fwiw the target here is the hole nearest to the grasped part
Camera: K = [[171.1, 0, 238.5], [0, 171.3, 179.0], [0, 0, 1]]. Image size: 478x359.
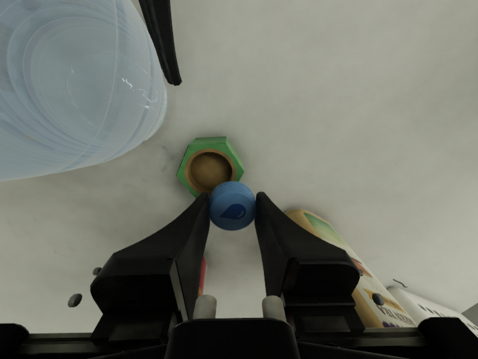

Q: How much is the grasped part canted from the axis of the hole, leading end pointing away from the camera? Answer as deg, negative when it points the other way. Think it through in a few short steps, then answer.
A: Leading end at (232, 201)
10 mm back along its center line: (232, 209)
If it were straight, that would be at (232, 209)
The difference has a component of 0.6 px farther from the camera
At about 1.34 px/mm, that's 0.6 / 1.34 = 0.4 mm
Its rear end leans asin(0.4 / 10) = 2° that way, so its leading end points closer to the camera
So: -2

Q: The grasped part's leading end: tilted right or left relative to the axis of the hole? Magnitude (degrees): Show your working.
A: Leading end at (232, 201)
10 mm back along its center line: (232, 209)
If it were straight, that would be at (232, 209)
The difference has a component of 0.2 px right
At about 1.55 px/mm, that's 0.2 / 1.55 = 0.1 mm
Its rear end leans asin(0.1 / 10) = 1° that way, so its leading end points left
So: Left, 1°

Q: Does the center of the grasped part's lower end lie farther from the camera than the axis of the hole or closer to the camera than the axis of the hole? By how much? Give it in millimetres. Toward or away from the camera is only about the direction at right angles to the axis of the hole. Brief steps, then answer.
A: Leading end at (232, 201), hole at (210, 173)
Gap along the axis ≈ 13.8 mm
Pushed straight in, it lands at (231, 192)
Its miss has a component of 16.6 px farther from the camera
Scale that way ≈ 1.22 px/mm
Offset = 16.6 / 1.22 = 13.6 mm
So: Farther, 13.6 mm

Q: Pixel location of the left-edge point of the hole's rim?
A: (187, 171)

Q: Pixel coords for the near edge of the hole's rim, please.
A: (211, 152)

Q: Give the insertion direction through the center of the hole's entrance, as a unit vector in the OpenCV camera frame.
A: [-0.05, -0.39, 0.92]

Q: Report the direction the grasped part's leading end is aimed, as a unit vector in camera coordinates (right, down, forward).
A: [-0.06, -0.43, 0.90]

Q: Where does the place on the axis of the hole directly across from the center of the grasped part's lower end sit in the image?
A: (208, 181)
